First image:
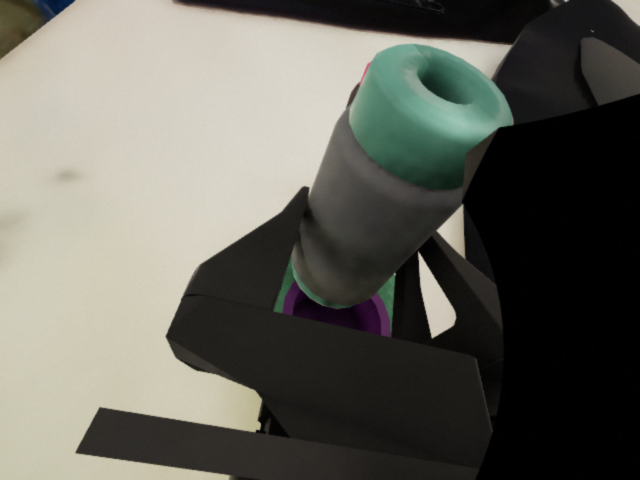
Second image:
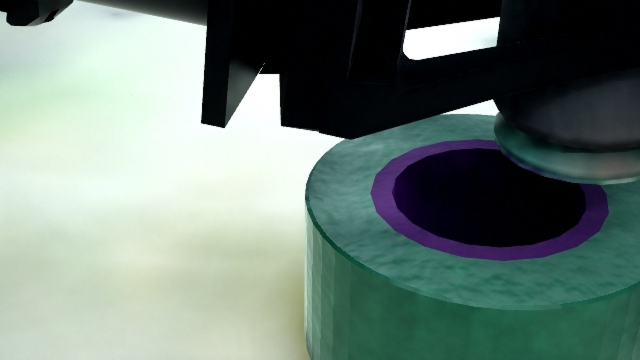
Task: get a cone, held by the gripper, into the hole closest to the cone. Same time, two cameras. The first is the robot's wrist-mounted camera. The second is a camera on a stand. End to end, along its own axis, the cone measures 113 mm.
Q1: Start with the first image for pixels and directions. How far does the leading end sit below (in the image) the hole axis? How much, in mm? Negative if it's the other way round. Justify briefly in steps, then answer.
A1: Leading end at [332, 267], hole at [337, 317]
Gap along the axis ≈ 14.5 mm
Pushed straight in, it lands at [327, 277]
Its miss has a component of 39.7 px up in the image
Scale that way ≈ 1.58 px/mm
Offset = 39.7 / 1.58 = 25.1 mm
Final answer: -25.1
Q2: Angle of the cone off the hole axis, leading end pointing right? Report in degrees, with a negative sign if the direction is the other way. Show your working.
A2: Leading end at [332, 267]
50 mm back along its center line: [361, 219]
If it were straight, that would be at [361, 217]
The difference has a component of 0.5 px right
At about 2.21 px/mm, that's 0.5 / 2.21 = 0.2 mm
Its back end leans asin(0.2 / 50) = 0° that way
Final answer: 0
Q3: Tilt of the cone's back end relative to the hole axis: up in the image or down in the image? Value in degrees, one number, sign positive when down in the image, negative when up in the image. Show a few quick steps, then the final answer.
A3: Leading end at [332, 267]
50 mm back along its center line: [361, 219]
If it were straight, that would be at [361, 217]
The difference has a component of 1.9 px down in the image
At about 1.88 px/mm, that's 1.9 / 1.88 = 1.0 mm
Its back end leans asin(1.0 / 50) = 1° that way, so its leading end points up in the image
Final answer: 1
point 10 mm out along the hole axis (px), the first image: [342, 312]
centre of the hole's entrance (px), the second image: [488, 193]
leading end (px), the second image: [583, 140]
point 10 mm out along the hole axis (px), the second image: [492, 162]
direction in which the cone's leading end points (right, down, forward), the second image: [0.01, 0.86, 0.51]
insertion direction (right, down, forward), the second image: [-0.01, 0.86, 0.50]
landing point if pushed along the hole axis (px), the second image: [575, 185]
